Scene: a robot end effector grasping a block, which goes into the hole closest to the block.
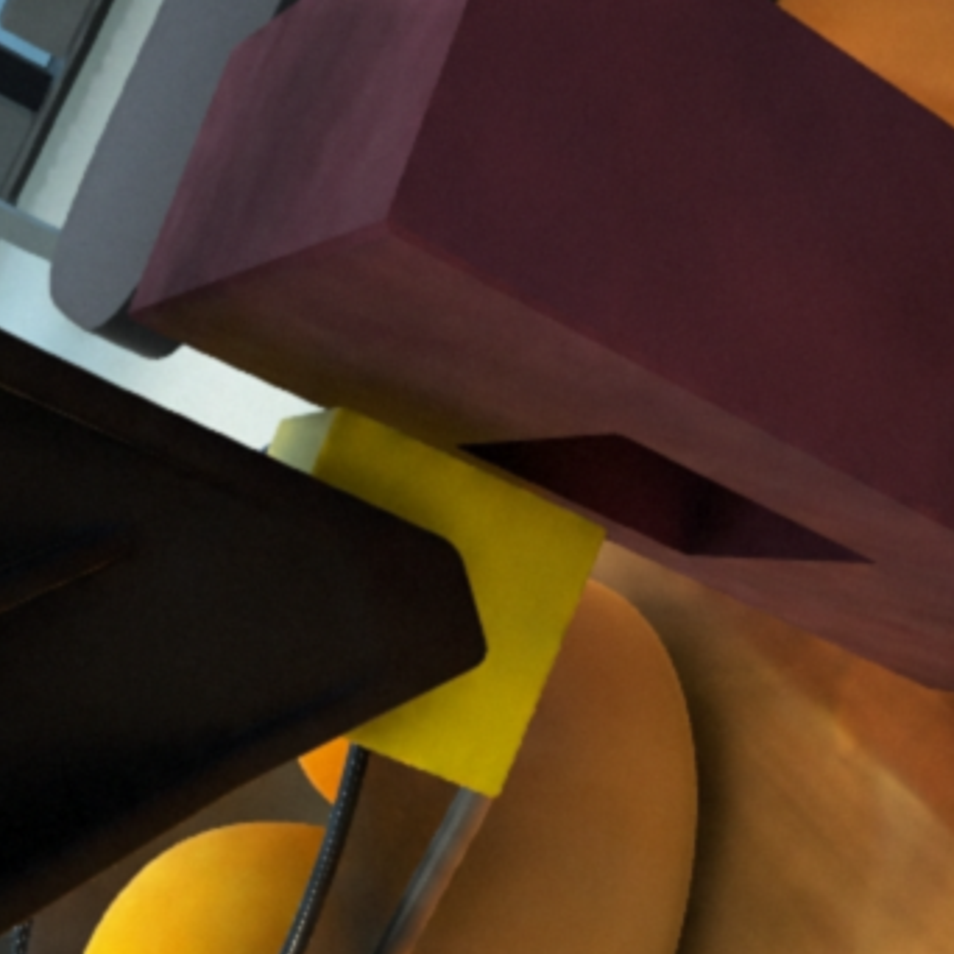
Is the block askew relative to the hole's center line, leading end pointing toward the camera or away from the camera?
toward

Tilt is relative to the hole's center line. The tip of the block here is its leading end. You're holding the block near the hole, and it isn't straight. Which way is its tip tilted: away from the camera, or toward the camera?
toward

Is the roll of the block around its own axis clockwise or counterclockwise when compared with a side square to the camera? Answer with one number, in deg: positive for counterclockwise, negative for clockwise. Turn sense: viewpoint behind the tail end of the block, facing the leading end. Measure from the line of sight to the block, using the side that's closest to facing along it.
-15

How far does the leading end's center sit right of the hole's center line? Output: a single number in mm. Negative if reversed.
-22

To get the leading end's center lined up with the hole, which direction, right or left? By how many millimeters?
22 mm right

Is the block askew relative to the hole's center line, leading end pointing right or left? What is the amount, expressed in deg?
3° right

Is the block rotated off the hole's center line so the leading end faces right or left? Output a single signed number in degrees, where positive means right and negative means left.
3

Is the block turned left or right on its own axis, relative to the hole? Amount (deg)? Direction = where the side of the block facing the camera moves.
9° left

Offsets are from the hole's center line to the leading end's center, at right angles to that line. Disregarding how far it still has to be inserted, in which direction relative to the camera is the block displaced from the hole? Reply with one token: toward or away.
away

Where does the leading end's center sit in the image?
(437, 469)

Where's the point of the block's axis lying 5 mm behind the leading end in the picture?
(418, 513)

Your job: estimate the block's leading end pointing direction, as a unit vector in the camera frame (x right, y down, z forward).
[0.38, -0.92, 0.09]

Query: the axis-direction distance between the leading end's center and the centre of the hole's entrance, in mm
4

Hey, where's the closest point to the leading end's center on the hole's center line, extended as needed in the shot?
(645, 535)

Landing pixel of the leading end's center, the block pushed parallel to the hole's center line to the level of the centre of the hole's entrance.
(448, 437)

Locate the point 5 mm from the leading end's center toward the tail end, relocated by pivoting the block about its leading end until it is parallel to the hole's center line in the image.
(421, 514)
